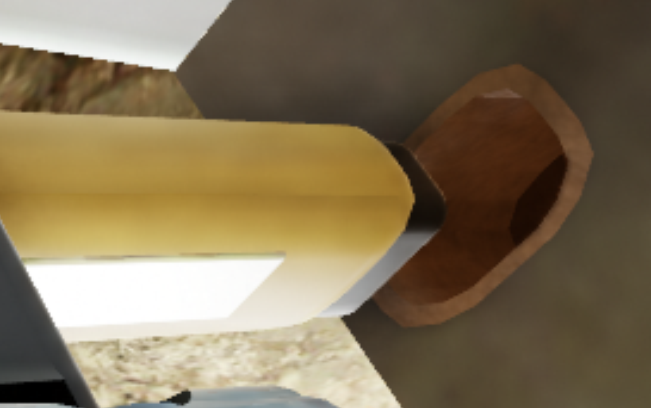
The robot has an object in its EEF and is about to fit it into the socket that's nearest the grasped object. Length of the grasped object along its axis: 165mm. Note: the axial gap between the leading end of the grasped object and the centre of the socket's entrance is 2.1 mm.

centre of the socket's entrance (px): (460, 201)
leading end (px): (380, 229)
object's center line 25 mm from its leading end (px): (103, 232)
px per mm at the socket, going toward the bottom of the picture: 15.4
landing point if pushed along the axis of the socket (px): (400, 228)
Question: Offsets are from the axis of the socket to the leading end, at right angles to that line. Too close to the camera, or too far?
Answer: Too far.
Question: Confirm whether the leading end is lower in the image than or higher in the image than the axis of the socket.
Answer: lower
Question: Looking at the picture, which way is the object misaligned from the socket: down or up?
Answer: Down
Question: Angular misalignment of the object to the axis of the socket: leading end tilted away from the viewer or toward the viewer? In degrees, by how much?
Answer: toward, 1°
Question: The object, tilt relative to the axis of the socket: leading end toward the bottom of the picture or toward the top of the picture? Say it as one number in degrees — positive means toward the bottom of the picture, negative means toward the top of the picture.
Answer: 1
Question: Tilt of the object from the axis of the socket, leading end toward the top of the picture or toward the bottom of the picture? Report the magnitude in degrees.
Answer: down, 1°
